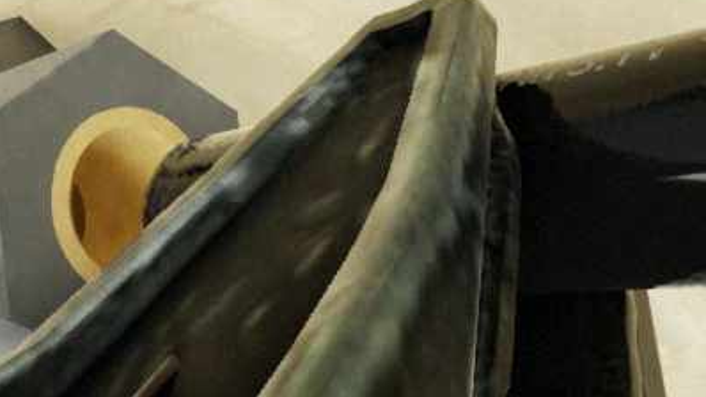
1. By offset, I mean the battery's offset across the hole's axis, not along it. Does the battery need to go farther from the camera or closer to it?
Farther from the camera, by 3 mm.
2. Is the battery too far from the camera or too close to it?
Too close to the camera, by 3 mm.
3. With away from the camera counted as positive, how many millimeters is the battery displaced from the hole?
-3 mm
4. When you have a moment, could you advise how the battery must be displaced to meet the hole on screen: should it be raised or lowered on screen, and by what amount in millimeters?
Raised, 3 mm
